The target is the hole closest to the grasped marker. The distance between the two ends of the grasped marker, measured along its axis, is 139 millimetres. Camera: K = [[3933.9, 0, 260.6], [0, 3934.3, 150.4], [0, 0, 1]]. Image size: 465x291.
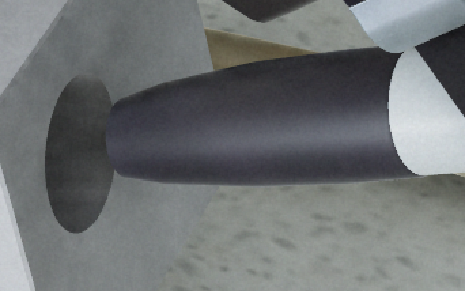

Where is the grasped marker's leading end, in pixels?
(125, 137)
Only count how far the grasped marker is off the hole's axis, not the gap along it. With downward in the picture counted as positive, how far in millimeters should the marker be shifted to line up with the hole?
+2.5 mm
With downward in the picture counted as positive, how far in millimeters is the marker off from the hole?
-2.5 mm
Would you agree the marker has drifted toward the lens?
Yes
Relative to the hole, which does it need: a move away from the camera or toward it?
away
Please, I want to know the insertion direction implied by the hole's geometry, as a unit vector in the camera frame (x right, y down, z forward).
[-0.92, -0.03, 0.39]
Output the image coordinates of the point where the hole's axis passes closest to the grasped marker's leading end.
(134, 154)
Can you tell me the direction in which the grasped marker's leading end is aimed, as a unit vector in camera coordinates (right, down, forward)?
[-0.87, 0.08, 0.48]
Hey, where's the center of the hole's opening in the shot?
(81, 152)
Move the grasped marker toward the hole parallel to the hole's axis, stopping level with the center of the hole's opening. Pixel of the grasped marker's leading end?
(72, 136)
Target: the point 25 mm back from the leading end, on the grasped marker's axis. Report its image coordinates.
(265, 124)
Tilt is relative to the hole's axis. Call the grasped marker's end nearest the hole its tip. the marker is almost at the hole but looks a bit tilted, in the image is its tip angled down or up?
its tip is angled down.
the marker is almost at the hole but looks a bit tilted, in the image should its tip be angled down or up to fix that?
its tip should be angled up.
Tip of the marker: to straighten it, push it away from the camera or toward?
Toward
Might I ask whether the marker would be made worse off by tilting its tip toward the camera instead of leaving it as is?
No
